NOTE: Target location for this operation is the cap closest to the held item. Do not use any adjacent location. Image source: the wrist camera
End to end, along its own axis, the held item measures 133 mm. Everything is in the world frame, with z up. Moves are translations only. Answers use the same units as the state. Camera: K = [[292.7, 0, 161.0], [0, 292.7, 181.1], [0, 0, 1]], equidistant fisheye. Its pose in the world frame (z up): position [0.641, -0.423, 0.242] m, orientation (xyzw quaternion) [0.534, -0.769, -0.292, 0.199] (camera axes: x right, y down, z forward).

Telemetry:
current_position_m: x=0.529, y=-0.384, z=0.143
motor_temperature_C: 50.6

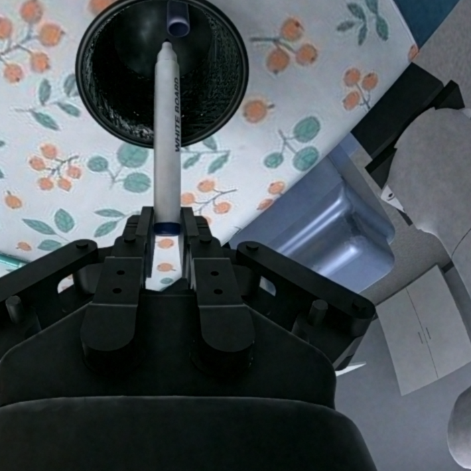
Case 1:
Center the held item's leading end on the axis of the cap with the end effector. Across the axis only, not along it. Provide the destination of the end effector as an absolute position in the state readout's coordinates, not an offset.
x=0.529, y=-0.393, z=0.145
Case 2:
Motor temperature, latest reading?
50.6 C
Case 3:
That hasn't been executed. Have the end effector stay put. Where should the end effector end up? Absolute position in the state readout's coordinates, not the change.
x=0.529, y=-0.384, z=0.143
